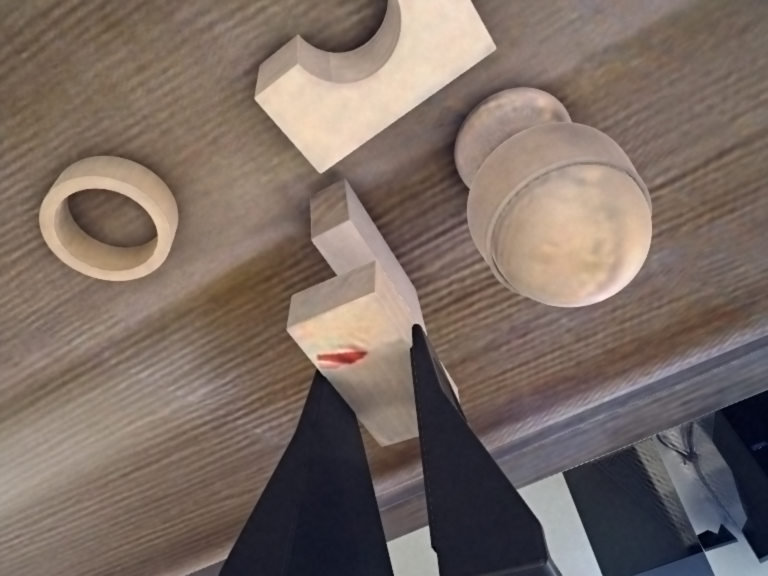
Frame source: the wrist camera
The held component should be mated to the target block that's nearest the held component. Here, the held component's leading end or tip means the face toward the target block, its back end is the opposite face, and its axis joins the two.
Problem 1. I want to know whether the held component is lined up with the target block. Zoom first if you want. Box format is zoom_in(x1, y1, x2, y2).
zoom_in(210, 160, 550, 500)
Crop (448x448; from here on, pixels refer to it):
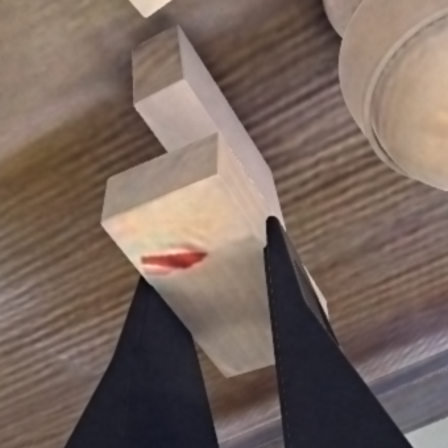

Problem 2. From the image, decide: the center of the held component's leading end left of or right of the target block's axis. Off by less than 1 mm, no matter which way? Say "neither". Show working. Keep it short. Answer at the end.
Leading end at x=222, y=242, target block at x=215, y=174
Gap along the axis ≈ 28.0 mm
Pushed straight on, it lands at x=212, y=169
Its miss has a component of 2.7 px left
Scale that way ≈ 3.76 px/mm
Offset = 2.7 / 3.76 = 0.7 mm
Final answer: neither

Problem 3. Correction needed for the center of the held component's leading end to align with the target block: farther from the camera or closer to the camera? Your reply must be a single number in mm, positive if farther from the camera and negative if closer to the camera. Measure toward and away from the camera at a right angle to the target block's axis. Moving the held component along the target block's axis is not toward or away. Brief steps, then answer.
Leading end at x=222, y=242, target block at x=215, y=174
Gap along the axis ≈ 28.0 mm
Pushed straight on, it lands at x=212, y=169
Its miss has a component of 4.9 px closer to the camera
Scale that way ≈ 2.94 px/mm
Offset = 4.9 / 2.94 = 1.7 mm
Final answer: 1.7

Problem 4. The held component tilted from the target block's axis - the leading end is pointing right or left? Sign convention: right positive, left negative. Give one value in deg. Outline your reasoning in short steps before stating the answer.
Leading end at x=222, y=242
10 mm back along its center line: x=222, y=273
If it were straight, that would be at x=226, y=272
The difference has a component of 4.8 px left
At about 4.39 px/mm, that's 4.8 / 4.39 = 1.1 mm
Its back end leans asin(1.1 / 10) = 6° that way, so its leading end points right
Final answer: 6

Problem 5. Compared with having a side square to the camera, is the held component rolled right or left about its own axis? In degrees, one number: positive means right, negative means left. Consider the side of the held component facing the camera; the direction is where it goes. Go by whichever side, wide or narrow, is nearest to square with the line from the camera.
-27

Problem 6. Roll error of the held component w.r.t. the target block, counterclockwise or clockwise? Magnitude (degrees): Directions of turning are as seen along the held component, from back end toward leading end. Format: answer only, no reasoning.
1° clockwise

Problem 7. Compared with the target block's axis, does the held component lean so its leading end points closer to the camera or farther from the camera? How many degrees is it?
1° closer

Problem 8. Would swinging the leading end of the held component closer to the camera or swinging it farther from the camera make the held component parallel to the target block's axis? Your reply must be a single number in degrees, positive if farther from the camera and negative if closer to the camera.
1

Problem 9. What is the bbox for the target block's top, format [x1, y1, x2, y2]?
[131, 78, 288, 254]

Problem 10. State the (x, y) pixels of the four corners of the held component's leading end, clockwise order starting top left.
x=102, y=176, x=219, y=129, x=327, y=300, x=225, y=331

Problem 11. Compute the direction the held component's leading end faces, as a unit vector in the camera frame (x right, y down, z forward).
[0.00, -0.64, 0.77]

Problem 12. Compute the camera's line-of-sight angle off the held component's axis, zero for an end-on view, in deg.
45

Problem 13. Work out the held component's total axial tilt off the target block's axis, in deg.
6
